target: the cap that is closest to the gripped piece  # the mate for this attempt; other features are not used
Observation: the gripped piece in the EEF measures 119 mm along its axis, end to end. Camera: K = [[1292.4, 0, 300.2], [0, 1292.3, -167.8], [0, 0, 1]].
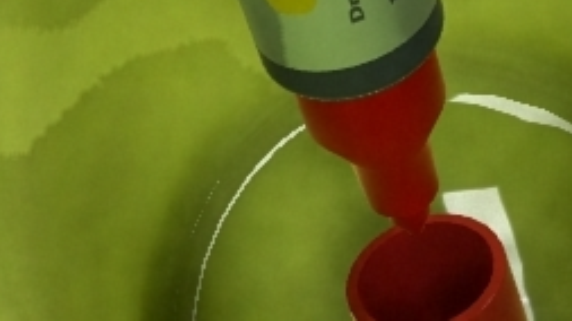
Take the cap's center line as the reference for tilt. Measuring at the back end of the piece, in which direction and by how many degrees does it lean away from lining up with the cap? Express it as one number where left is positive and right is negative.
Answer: -2°
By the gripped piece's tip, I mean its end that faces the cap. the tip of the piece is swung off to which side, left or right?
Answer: left
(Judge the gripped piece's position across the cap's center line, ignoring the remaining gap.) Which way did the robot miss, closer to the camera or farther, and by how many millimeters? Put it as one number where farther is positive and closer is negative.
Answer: -1.5 mm
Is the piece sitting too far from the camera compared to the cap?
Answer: No
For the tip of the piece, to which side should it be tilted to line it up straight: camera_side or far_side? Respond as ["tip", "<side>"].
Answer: ["tip", "camera_side"]
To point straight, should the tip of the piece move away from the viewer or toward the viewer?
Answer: toward
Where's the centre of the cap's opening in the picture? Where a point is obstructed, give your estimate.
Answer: (424, 272)
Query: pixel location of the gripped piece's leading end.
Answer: (416, 231)
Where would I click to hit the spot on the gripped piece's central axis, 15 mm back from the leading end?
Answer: (382, 126)
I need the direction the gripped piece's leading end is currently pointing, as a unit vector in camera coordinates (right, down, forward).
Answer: [0.27, 0.84, 0.48]
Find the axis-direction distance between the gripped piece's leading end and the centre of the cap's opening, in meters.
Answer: 0.0068 m
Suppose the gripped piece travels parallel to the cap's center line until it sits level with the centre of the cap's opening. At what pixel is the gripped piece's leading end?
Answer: (434, 279)
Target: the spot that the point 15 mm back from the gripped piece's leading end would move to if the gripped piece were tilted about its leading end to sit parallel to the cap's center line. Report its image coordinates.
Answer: (374, 118)
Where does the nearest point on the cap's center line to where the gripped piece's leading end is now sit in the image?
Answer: (406, 224)
